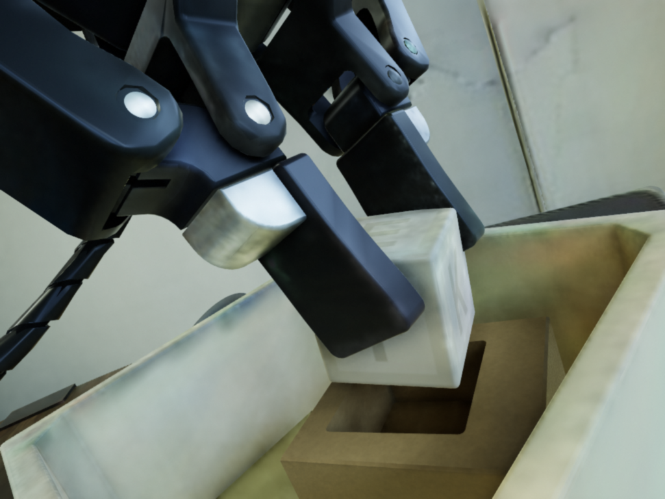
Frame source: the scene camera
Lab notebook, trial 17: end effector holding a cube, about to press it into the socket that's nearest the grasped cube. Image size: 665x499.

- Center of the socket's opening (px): (409,383)
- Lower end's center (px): (405,346)
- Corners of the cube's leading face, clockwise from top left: (368,315), (476,313), (460,391), (327,384)
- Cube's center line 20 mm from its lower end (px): (388,273)
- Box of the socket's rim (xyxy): [324, 340, 486, 434]
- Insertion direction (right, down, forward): [0.36, 0.90, 0.24]
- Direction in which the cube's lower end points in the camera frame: [0.25, 0.91, 0.32]
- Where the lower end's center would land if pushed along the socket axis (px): (413,367)
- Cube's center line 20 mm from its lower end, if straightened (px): (378,274)
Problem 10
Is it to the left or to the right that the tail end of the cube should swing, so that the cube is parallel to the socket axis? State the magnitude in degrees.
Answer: 6° left
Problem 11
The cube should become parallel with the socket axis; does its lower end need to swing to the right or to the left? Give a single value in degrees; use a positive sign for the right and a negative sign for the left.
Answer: +6
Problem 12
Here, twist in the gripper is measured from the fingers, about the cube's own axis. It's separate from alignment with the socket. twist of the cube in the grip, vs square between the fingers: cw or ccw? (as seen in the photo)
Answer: ccw
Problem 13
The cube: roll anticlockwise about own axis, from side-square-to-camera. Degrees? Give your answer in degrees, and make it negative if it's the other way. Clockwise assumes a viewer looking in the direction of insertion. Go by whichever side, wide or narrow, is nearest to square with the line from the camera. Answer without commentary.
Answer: -21
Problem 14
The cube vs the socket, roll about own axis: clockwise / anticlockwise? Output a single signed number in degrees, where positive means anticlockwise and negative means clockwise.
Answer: +2
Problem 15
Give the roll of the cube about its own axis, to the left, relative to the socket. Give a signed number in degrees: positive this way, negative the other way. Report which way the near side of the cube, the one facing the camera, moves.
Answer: -2
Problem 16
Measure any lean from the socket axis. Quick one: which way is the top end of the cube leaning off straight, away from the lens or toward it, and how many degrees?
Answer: Toward the lens, 5°
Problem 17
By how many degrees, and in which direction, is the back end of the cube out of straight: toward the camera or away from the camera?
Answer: 5°, toward the camera
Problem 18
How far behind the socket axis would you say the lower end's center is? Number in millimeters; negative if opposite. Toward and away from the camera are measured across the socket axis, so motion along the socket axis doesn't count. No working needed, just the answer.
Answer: +5.9
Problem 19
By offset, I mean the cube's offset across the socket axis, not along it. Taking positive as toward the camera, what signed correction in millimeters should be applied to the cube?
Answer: +5.9 mm
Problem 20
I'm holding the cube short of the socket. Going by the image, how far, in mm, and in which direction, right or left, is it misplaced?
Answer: 2.4 mm, right
